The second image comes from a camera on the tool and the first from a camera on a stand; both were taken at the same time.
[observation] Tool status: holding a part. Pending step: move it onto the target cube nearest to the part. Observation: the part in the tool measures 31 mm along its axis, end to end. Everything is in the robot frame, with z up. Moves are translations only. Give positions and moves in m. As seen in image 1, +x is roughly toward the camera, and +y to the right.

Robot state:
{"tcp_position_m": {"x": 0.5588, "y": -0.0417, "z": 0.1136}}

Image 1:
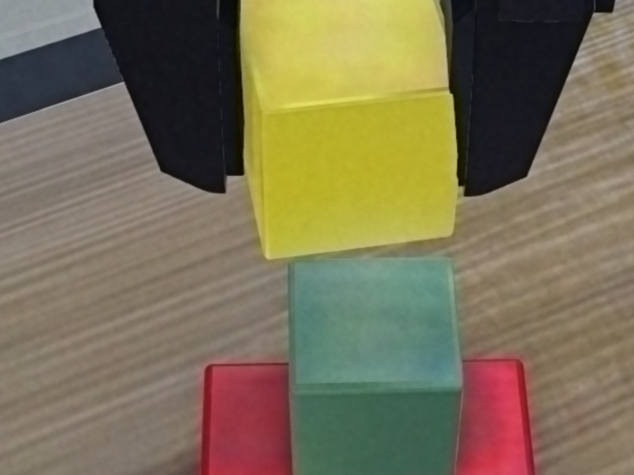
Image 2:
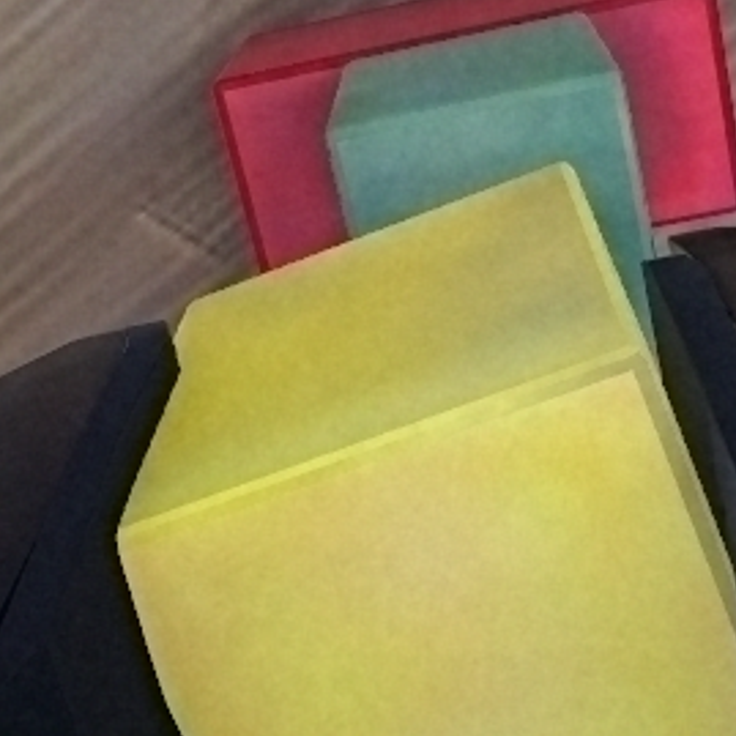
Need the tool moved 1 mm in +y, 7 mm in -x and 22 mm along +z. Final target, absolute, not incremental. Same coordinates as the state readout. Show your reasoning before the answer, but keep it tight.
Now at {"x": 0.5588, "y": -0.0417, "z": 0.1136}
Move by {"x": -0.0070, "y": 0.0010, "z": 0.0220}
x: 0.5588 - 0.0070 = 0.5518
y: -0.0417 + 0.0010 = -0.0407
z: 0.1136 + 0.0220 = 0.1356
Final answer: {"x": 0.5518, "y": -0.0407, "z": 0.1356}
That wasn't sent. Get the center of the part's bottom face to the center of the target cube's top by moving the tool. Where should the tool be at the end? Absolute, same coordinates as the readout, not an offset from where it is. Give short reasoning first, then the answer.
Now at {"x": 0.5588, "y": -0.0417, "z": 0.1136}
Move by {"x": 0.0011, "y": 0.0053, "z": -0.0334}
x: 0.5588 + 0.0011 = 0.5599
y: -0.0417 + 0.0053 = -0.0364
z: 0.1136 - 0.0334 = 0.0802
Final answer: {"x": 0.5599, "y": -0.0364, "z": 0.0802}
